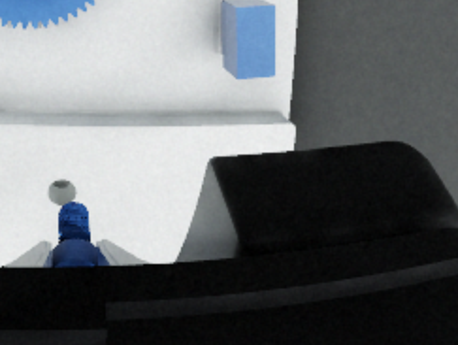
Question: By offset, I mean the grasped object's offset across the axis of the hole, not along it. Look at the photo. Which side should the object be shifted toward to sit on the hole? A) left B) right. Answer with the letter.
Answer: A
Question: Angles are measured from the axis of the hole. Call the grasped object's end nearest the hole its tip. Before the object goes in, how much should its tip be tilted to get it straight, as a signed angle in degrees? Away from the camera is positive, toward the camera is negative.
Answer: +9°
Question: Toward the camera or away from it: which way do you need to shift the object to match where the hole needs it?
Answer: Away
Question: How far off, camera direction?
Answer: 5 mm too close to the camera.
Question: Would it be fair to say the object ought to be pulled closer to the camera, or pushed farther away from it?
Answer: pushed
